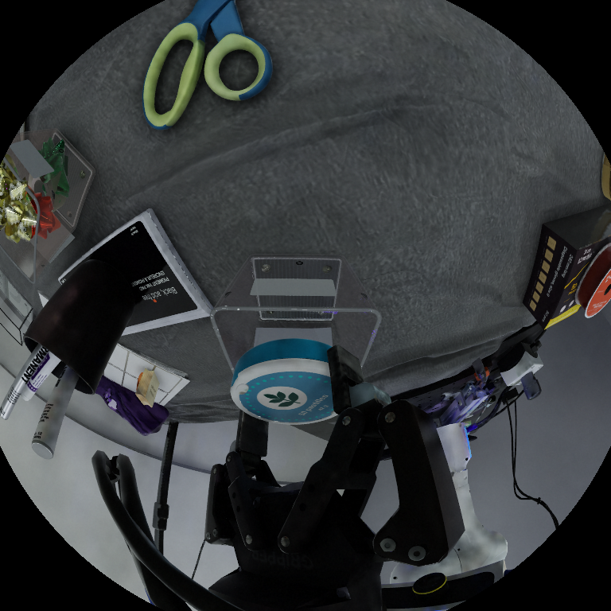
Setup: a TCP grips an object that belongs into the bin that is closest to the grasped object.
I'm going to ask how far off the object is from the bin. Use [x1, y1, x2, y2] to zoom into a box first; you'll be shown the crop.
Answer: [130, 200, 460, 530]
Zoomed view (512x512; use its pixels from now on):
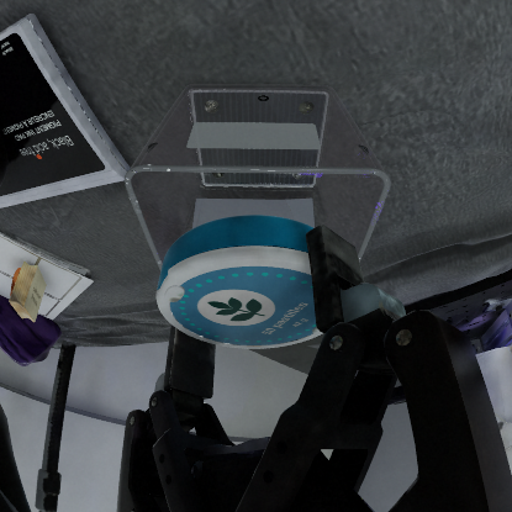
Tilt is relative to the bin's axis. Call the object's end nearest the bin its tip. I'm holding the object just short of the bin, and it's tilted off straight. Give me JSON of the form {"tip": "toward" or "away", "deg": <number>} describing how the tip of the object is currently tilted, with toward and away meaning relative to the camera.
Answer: {"tip": "away", "deg": 5}
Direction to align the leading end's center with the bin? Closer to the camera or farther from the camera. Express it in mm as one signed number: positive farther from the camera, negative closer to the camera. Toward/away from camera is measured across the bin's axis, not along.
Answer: 0.5
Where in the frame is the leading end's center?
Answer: (254, 272)
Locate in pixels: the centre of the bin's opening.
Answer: (257, 249)
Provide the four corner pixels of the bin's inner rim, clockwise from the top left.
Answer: (124, 171), (390, 174), (342, 293), (172, 291)
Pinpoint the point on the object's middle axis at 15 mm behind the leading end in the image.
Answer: (254, 302)
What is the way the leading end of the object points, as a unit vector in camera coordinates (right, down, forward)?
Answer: [-0.04, -0.62, 0.78]
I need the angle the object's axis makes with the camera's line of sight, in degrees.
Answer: 56
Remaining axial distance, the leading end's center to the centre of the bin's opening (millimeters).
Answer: 12.1 mm
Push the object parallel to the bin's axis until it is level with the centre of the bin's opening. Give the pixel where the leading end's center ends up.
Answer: (254, 248)
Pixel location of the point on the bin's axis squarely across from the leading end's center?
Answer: (256, 272)
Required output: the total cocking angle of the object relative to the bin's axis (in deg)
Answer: 6
